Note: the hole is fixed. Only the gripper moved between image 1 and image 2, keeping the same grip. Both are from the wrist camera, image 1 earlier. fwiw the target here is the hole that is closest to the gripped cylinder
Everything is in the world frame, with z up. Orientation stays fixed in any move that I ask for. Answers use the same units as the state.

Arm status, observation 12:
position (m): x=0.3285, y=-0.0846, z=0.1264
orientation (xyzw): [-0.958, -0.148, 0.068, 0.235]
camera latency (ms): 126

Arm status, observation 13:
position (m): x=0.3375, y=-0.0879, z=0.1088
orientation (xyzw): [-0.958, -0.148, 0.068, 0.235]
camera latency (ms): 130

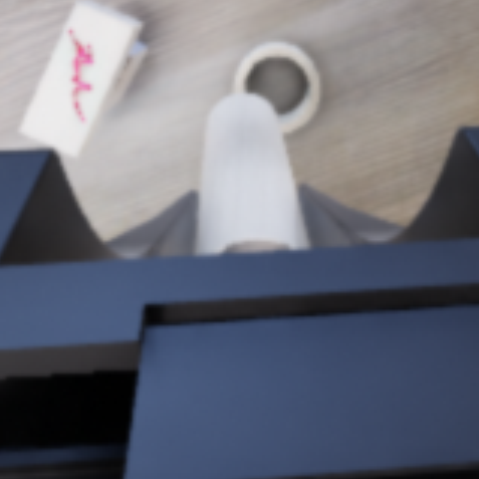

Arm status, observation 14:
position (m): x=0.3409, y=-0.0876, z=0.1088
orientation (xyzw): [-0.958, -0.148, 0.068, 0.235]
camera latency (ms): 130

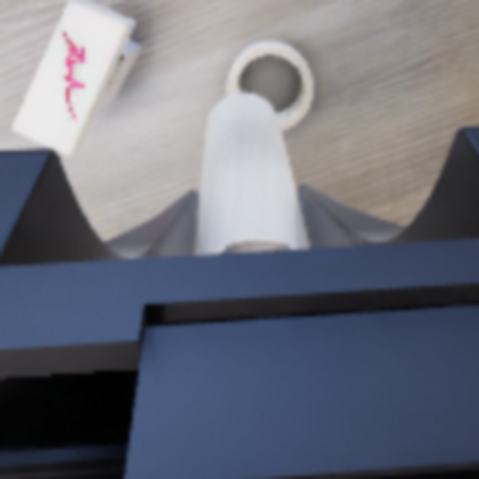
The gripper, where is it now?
x=0.3409, y=-0.0876, z=0.1088
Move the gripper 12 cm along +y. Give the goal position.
x=0.3409, y=0.0324, z=0.1088
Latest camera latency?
130 ms
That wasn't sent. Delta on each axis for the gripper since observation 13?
x=0.0034, y=0.0003, z=0.0000
